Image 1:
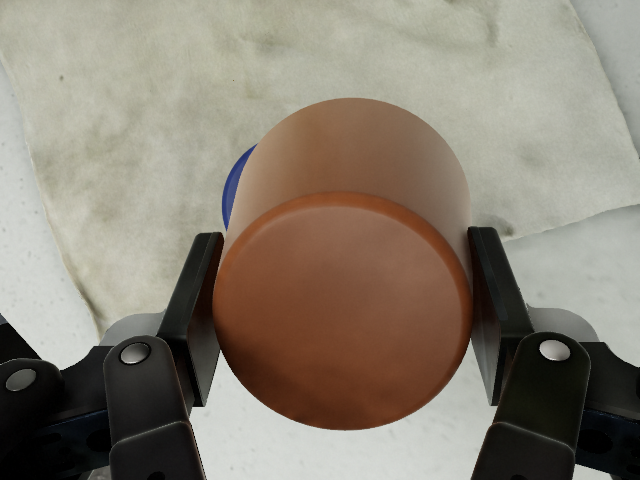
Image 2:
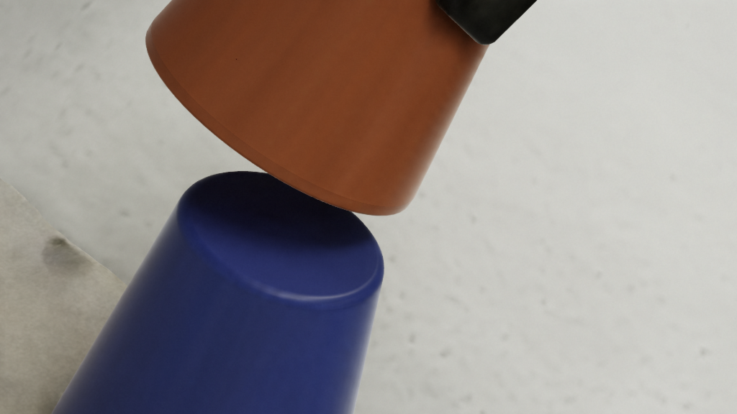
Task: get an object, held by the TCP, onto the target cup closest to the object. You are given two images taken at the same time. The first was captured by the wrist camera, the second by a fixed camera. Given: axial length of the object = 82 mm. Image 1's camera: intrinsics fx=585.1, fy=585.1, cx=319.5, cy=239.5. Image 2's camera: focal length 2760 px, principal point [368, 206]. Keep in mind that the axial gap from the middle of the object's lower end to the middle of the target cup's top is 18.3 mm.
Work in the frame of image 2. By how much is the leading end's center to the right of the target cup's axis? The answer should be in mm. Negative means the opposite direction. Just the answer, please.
-11.4

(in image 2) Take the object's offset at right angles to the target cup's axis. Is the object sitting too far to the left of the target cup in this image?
Yes

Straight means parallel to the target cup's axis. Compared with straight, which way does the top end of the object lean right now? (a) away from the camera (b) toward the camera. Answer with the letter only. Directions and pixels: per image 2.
a

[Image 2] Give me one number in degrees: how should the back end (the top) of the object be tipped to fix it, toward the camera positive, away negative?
+11°

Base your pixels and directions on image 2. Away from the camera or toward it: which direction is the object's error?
Away from the camera.

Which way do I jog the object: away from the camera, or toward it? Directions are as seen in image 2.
toward

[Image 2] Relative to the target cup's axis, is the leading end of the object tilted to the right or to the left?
Left

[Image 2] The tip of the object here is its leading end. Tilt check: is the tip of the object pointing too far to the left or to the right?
left
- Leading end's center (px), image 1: [351, 216]
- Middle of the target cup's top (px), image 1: [291, 205]
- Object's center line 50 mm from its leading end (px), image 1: [345, 268]
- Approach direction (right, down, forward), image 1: [0.08, -0.01, 1.00]
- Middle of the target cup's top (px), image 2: [283, 232]
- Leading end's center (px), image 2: [278, 117]
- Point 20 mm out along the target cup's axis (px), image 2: [309, 167]
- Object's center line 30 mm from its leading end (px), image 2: [344, 21]
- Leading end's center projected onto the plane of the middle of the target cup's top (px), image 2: [256, 175]
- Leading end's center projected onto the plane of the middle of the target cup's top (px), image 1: [352, 217]
